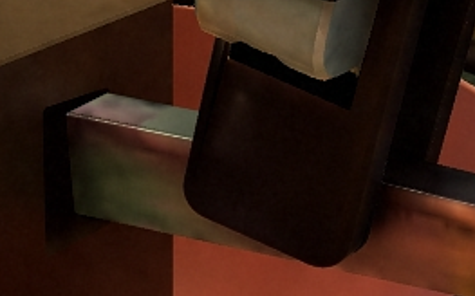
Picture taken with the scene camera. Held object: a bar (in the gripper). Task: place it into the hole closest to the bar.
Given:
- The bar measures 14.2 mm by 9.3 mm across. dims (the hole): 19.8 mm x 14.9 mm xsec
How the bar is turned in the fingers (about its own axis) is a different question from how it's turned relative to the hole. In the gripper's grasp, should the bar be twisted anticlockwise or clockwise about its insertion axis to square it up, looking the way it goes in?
Clockwise
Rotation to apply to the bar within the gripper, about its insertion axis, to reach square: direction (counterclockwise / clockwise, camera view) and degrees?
clockwise, 4.9°
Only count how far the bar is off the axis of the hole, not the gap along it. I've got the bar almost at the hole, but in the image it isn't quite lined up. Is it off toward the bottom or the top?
top
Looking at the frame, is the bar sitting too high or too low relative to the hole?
Too high
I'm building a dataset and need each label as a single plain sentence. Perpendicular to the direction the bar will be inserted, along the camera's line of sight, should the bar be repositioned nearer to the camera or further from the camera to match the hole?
It should be repositioned further from the camera.
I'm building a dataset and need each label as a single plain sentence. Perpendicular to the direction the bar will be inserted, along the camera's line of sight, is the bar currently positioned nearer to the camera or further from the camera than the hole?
It is positioned nearer to the camera.
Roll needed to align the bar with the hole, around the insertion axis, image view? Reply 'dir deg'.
cw 6.8
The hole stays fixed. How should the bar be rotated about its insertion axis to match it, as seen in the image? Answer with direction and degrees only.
clockwise 6.8 degrees
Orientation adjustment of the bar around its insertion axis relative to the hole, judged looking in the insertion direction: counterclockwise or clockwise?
clockwise
